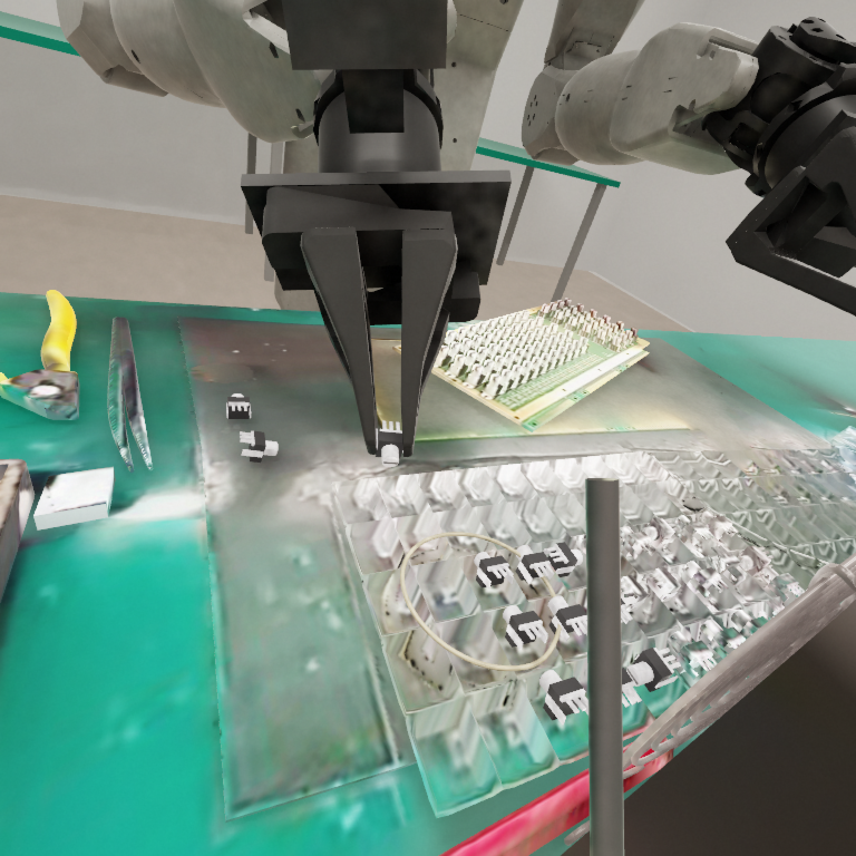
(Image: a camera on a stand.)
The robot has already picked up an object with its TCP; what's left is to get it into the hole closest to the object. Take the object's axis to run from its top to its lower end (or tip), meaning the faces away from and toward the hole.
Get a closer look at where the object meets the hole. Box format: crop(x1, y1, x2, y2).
crop(280, 390, 450, 560)
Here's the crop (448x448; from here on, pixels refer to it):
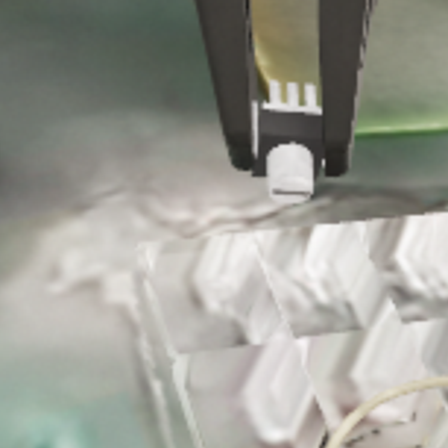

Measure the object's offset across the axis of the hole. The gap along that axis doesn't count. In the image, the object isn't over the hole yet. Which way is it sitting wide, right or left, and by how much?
Right, 6.1 mm

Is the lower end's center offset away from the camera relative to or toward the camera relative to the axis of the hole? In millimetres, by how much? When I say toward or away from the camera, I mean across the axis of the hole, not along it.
1.8 mm away

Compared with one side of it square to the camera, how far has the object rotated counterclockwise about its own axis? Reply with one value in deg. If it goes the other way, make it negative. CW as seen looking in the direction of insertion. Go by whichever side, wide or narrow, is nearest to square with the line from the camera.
13

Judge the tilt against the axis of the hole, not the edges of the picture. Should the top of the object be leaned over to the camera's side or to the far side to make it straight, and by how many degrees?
To the far side, 13 degrees.

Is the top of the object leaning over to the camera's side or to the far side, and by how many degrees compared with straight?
To the camera's side, 13 degrees.

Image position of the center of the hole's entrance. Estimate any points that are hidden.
(212, 291)

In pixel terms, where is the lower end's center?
(283, 166)

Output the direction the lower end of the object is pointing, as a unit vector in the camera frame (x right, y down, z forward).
[-0.22, 0.66, 0.72]

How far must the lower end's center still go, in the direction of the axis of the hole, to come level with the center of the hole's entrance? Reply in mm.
25.3 mm

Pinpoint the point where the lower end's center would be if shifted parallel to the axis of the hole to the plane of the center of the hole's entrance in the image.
(252, 292)
